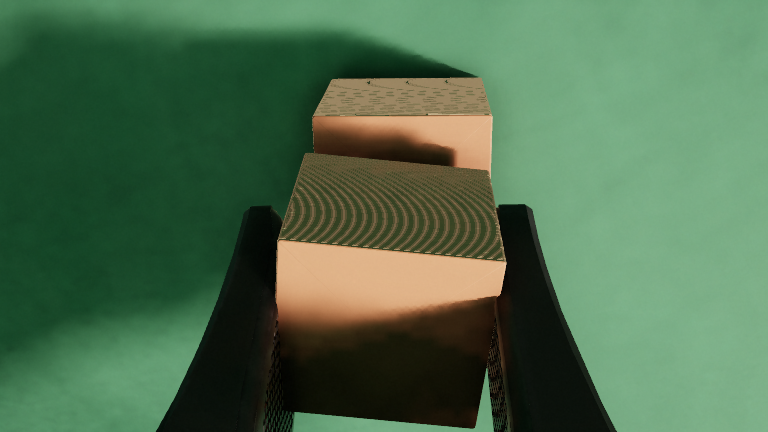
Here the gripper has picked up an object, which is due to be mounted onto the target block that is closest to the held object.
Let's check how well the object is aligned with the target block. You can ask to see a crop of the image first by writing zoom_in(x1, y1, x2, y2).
zoom_in(220, 0, 550, 330)
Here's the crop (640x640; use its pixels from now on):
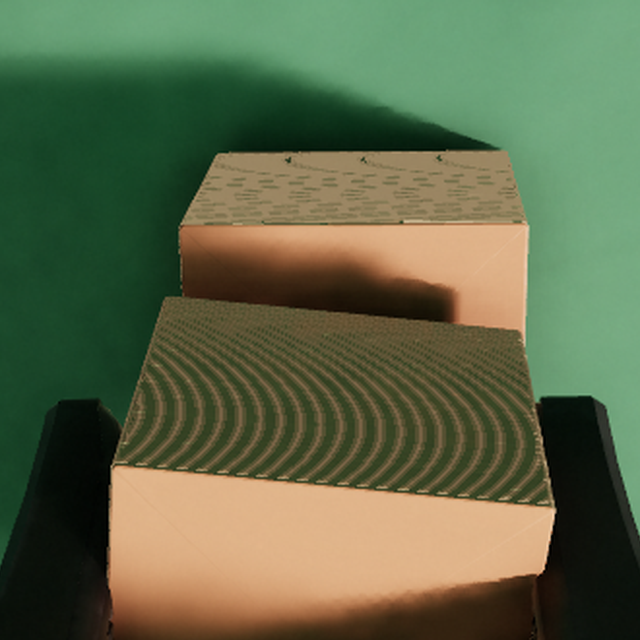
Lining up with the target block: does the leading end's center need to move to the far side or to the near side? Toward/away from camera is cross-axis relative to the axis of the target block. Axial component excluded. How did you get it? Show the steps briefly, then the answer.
Leading end at (327, 461), target block at (354, 382)
Gap along the axis ≈ 4.6 mm
Pushed straight on, it lands at (330, 441)
Its miss has a component of 61.3 px to the far side
Scale that way ≈ 10.13 px/mm
Offset = 61.3 / 10.13 = 6.1 mm
=> near side
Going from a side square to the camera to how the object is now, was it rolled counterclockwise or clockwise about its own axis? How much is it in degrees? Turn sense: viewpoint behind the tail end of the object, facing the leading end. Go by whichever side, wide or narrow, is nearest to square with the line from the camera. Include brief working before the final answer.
Across its leading end, its midline runs from (157, 445) to (498, 478)
Square to the camera, that would run from (157, 450) to (498, 473)
So it's rolled about 2° clockwise
=> clockwise, 2 degrees
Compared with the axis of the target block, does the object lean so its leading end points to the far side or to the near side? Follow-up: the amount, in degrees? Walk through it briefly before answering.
If it were straight, the object would be seen about 24° from end-on
It's seen about 29° from end-on
Its tail end leans 29 - 24 = 5° to the far side, so its leading end points to the near side
=> near side, 5 degrees
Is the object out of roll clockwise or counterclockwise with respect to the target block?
clockwise
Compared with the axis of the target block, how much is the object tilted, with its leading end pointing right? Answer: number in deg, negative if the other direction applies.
-1
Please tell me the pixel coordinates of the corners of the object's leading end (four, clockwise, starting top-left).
(164, 293), (523, 328), (475, 613), (150, 582)
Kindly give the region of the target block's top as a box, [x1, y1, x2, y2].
[175, 221, 530, 531]
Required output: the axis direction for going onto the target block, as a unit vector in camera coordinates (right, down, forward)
[0.05, -0.38, 0.92]
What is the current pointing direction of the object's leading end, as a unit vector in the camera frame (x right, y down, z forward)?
[0.04, -0.47, 0.88]
